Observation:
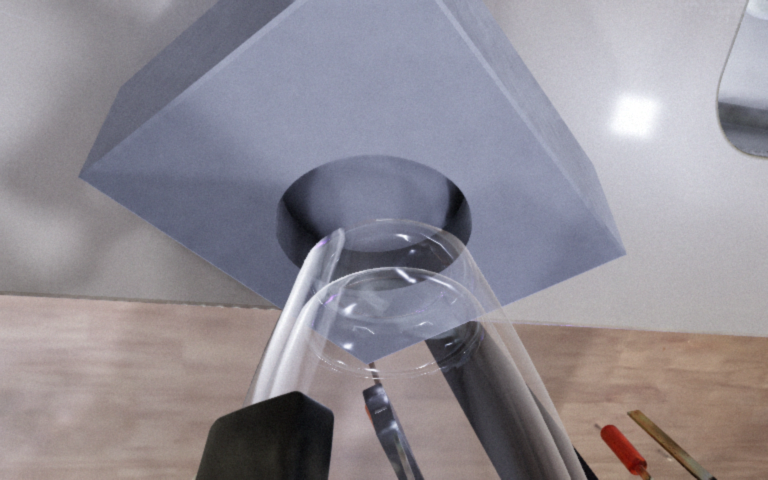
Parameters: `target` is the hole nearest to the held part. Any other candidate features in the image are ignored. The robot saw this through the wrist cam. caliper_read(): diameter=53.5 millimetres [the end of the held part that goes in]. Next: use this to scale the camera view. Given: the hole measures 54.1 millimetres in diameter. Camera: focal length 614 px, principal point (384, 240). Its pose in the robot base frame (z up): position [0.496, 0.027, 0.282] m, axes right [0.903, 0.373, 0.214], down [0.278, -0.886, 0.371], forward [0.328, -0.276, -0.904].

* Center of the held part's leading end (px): (385, 277)
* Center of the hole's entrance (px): (373, 230)
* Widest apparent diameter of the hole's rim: 198 px
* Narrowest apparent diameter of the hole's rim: 135 px
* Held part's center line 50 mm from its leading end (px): (398, 455)
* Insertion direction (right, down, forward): [-0.02, -0.74, 0.67]
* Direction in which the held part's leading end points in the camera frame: [-0.05, -0.70, 0.71]
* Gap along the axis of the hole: 12.9 mm
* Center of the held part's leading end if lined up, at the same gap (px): (373, 266)
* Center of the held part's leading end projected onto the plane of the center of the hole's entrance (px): (385, 241)
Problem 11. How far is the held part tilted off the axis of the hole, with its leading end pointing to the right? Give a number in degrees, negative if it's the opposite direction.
-2
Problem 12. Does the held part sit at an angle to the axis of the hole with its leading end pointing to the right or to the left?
Left
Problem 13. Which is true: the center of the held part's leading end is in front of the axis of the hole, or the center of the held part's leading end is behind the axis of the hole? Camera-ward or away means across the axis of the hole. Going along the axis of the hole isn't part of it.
Behind
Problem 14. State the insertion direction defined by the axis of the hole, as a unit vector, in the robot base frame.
[0.00, 0.46, -0.89]
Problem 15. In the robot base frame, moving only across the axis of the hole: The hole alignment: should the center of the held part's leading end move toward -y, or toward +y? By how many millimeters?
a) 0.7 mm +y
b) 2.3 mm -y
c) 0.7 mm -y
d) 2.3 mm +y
d
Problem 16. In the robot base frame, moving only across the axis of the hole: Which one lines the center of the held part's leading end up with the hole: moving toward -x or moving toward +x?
-x
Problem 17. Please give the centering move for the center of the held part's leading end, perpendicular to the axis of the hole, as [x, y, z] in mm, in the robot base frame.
[-4.7, 2.3, 1.2]
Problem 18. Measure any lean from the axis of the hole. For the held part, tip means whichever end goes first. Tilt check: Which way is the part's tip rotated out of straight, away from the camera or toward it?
The tip is rotated 3° away from the camera.
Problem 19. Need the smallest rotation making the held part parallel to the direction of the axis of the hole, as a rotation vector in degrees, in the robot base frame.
[3, -1, 0]
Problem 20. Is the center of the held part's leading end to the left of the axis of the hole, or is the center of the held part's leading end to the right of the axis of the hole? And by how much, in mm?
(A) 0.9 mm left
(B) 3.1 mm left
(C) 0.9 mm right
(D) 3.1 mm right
D
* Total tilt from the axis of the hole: 3°
